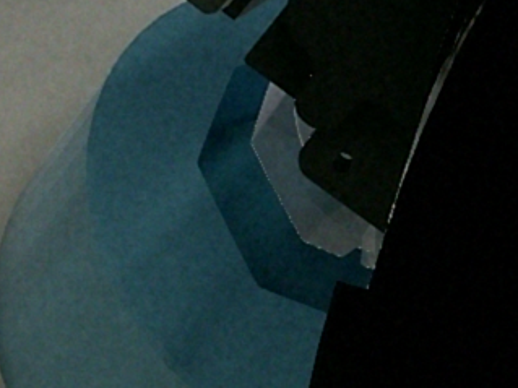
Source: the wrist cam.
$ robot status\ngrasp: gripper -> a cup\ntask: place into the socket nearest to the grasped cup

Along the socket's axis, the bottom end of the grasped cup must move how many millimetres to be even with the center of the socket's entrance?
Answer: 6.1 mm
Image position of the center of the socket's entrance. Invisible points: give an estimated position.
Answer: [346, 170]
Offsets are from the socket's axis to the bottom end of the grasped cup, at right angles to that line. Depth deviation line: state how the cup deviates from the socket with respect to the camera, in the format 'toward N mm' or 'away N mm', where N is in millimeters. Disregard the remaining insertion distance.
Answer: away 4.1 mm
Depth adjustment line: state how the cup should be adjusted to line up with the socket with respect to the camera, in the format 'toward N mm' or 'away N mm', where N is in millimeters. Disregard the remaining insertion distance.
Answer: toward 4.1 mm
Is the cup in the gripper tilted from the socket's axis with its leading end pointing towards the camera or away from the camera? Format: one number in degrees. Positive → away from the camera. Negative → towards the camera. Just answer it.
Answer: 1
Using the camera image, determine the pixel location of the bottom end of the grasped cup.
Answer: [369, 151]
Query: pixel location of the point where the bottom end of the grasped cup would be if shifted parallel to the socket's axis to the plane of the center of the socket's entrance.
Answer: [356, 163]
